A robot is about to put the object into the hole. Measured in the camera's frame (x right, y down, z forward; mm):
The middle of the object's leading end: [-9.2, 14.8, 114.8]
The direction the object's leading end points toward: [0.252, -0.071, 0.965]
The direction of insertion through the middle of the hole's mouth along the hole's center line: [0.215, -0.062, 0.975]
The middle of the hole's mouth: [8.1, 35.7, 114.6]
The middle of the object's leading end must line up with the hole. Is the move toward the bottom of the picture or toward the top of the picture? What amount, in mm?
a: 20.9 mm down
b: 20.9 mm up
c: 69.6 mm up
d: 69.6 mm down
a

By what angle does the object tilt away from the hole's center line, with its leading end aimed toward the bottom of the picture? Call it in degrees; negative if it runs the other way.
-1

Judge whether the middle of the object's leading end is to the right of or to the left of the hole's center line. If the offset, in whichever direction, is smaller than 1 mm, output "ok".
left

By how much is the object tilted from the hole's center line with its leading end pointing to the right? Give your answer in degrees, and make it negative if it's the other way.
2
